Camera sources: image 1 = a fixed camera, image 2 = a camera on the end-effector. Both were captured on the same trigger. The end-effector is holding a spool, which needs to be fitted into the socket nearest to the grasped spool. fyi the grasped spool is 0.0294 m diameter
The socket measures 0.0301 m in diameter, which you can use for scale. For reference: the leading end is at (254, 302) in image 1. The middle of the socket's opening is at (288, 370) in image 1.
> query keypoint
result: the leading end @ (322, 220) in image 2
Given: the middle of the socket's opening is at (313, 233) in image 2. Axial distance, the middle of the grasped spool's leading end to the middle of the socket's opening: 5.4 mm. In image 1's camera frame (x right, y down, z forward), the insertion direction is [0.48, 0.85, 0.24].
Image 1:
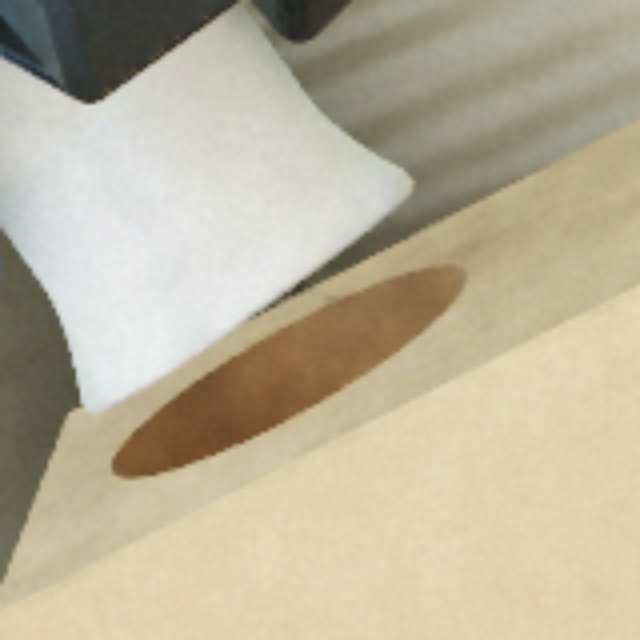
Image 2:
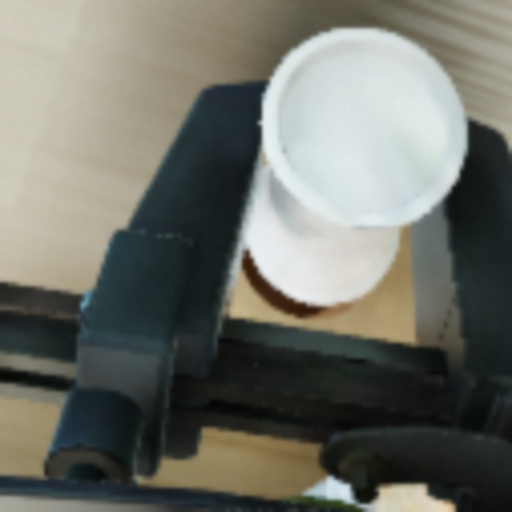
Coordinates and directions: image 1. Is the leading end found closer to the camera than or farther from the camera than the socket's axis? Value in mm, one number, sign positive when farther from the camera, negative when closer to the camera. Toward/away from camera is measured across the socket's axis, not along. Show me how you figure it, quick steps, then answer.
Leading end at (254, 302), socket at (288, 370)
Gap along the axis ≈ 5.4 mm
Pushed straight in, it lands at (289, 364)
Its miss has a component of 5.5 px farther from the camera
Scale that way ≈ 2.76 px/mm
Offset = 5.5 / 2.76 = 2.0 mm
Answer: 2.0
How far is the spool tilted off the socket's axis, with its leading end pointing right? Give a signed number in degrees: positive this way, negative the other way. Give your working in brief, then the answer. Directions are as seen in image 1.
Leading end at (254, 302)
10 mm back along its center line: (175, 191)
If it were straight, that would be at (188, 185)
The difference has a component of 13.9 px left
At about 13.58 px/mm, that's 13.9 / 13.58 = 1.0 mm
Its tail end leans asin(1.0 / 10) = 6° that way, so its leading end points right
Answer: 6
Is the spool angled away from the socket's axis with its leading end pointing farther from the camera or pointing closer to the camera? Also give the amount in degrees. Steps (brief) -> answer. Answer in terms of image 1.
If it were straight, the spool would be seen about 79° from end-on
It's seen about 87° from end-on
Its tail end leans 87 - 79 = 8° farther from the camera, so its leading end points closer to the camera
Answer: 8° closer
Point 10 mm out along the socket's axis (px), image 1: (223, 254)
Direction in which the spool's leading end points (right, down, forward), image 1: [0.58, 0.81, 0.10]
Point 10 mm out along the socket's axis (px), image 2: (321, 228)
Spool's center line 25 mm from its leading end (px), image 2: (340, 179)
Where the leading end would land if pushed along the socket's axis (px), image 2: (317, 223)
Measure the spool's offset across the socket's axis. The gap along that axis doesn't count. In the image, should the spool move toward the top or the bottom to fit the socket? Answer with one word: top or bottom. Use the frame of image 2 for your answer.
bottom
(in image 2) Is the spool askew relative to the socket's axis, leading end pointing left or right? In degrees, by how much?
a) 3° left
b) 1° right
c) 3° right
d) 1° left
c
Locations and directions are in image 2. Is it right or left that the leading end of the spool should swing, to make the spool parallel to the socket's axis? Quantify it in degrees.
3° left
